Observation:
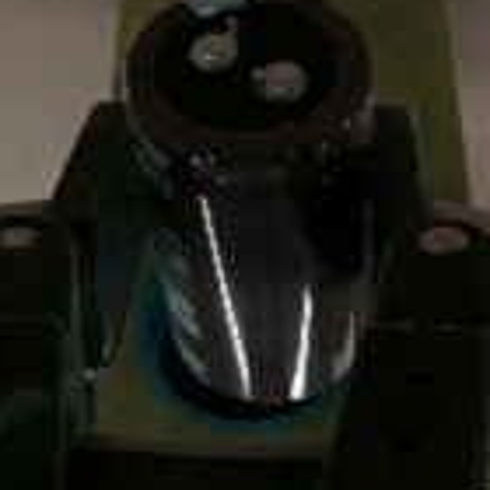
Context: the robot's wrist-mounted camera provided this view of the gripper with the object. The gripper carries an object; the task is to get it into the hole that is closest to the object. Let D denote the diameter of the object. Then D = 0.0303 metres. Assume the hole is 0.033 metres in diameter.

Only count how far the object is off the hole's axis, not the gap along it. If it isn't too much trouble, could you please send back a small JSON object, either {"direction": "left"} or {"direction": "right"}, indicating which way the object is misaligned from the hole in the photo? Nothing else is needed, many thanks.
{"direction": "right"}
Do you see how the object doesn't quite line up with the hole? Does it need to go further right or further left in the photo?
It needs to go further left.
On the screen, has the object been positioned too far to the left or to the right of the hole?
It has been positioned too far to the right.
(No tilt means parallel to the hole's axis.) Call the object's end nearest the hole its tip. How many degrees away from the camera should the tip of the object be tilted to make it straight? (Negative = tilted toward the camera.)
12°
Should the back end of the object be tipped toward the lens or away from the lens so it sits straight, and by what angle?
Toward the lens, 12°
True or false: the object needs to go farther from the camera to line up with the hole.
True
